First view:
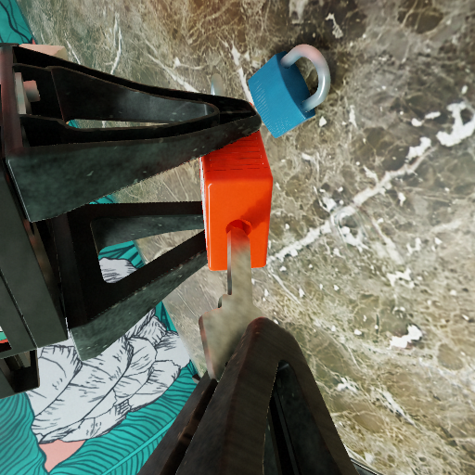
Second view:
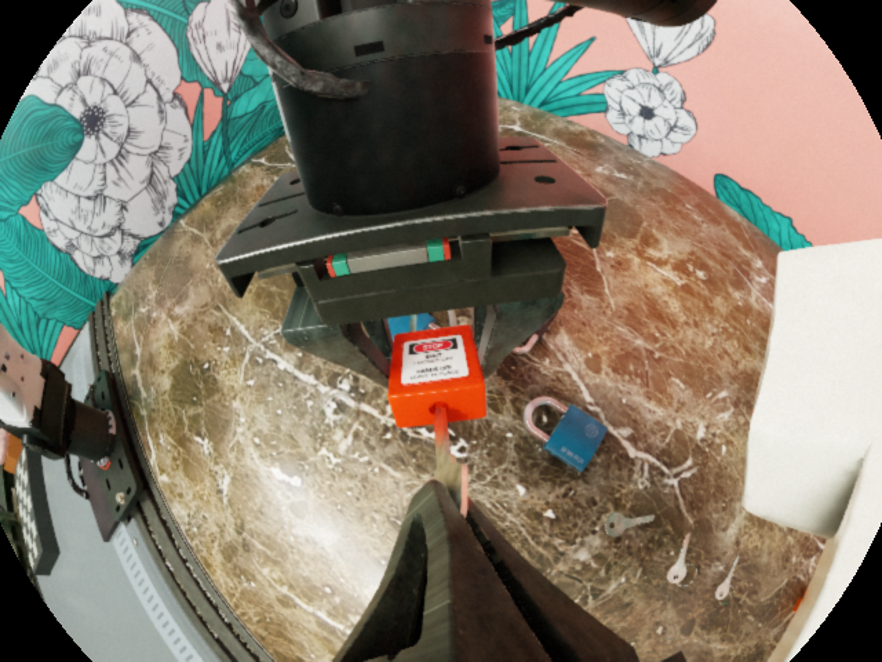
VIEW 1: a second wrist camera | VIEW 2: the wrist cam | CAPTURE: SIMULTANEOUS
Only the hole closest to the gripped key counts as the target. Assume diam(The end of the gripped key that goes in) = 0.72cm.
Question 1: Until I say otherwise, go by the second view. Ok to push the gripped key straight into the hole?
No. Swing the gripped key's tail end 6° further from the camera, pivoting on its leading end. Then push it straight in.
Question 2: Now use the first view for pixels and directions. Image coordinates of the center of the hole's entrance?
[238, 229]
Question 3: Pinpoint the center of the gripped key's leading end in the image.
[238, 230]
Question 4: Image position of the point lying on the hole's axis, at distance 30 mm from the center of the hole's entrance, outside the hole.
[251, 304]
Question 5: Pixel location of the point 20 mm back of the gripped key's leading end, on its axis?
[239, 277]
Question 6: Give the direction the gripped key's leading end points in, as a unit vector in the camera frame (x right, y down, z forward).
[-0.01, -0.68, 0.73]
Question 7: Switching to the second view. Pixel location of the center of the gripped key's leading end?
[439, 409]
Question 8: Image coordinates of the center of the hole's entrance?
[438, 408]
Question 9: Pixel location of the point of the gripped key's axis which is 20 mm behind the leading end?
[442, 444]
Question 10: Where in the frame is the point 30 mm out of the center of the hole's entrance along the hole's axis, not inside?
[443, 469]
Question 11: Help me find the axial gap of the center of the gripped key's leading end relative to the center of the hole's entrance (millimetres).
0.7
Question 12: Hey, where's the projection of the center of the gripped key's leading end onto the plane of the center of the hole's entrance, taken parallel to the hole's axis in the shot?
[439, 408]
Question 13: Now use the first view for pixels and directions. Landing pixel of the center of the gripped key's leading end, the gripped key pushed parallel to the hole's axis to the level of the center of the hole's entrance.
[238, 228]
